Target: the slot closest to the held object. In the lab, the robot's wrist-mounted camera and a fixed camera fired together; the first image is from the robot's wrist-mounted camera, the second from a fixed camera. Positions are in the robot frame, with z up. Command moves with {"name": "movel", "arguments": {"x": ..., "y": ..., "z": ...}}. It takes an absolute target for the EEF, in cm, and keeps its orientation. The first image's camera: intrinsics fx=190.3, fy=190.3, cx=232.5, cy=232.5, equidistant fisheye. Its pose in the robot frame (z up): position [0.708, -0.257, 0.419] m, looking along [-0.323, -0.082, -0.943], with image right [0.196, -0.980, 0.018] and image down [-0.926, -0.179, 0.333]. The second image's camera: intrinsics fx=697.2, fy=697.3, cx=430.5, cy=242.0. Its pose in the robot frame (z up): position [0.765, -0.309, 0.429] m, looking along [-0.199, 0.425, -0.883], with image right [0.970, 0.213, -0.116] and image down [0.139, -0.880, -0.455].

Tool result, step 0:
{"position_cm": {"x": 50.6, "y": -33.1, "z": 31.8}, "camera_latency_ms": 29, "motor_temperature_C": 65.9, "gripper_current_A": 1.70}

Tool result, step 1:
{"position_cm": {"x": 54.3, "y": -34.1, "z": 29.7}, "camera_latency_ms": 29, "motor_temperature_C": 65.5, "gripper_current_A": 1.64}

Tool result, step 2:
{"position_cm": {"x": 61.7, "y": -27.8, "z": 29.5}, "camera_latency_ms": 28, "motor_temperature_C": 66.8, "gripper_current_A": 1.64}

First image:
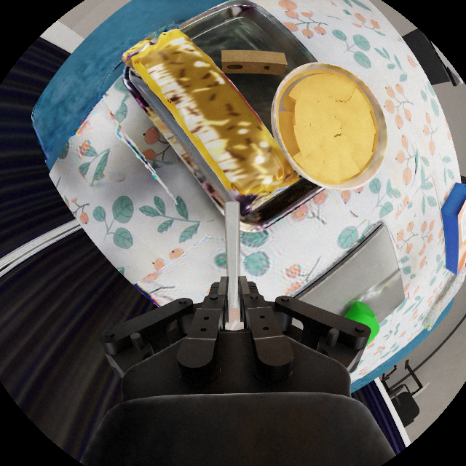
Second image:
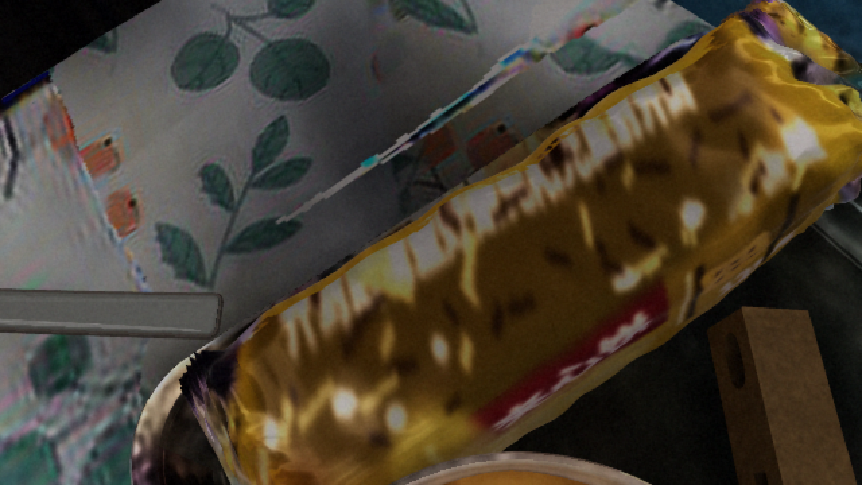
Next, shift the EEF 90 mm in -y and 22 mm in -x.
{"name": "movel", "arguments": {"x": 59.5, "y": -36.8, "z": 29.5}}
